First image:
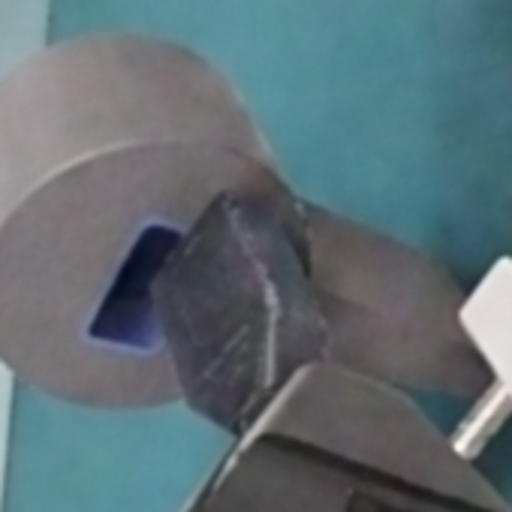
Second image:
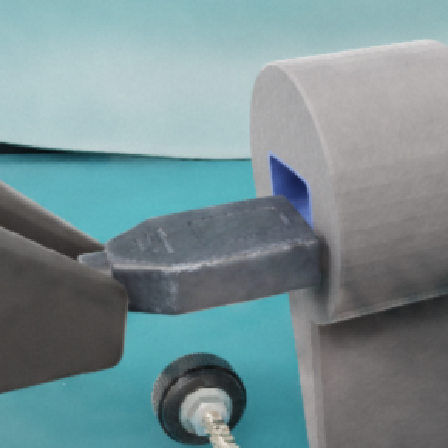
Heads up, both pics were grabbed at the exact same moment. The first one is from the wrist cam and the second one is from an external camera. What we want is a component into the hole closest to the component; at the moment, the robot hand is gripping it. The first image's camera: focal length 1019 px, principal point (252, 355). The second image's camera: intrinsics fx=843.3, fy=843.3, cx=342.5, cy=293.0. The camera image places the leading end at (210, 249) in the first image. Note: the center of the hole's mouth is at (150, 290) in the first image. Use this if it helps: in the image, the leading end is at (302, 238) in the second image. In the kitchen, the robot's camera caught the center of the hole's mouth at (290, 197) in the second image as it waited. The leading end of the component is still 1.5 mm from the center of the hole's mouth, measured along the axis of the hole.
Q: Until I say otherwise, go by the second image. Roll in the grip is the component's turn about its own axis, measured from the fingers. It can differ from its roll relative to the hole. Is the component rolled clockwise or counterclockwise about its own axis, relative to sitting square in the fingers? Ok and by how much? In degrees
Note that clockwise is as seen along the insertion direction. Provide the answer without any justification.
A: clockwise, 11°
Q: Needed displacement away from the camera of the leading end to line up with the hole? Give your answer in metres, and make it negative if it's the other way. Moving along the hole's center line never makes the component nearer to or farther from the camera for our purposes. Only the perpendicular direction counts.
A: 0.0072
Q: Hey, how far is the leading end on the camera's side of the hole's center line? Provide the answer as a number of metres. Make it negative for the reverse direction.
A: 0.0072
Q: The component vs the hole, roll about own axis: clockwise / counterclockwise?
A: clockwise
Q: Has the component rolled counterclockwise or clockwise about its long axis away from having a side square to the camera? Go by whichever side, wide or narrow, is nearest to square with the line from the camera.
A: clockwise
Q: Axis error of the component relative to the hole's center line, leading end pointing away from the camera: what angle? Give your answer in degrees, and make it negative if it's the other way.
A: 1
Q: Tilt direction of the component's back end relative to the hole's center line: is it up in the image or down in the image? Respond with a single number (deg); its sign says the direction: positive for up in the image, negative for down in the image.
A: 1
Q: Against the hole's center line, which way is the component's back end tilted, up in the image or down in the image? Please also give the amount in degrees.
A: up, 1°
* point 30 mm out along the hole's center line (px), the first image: (206, 459)
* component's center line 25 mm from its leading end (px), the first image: (262, 382)
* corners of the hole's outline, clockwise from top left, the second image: (269, 152), (307, 183), (313, 246), (275, 209)
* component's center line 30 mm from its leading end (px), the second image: (114, 275)
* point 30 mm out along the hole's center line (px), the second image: (111, 233)
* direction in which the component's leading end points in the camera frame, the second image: [0.92, -0.21, 0.33]
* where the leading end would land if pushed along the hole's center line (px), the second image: (311, 236)
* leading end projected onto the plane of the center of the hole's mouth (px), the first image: (208, 242)
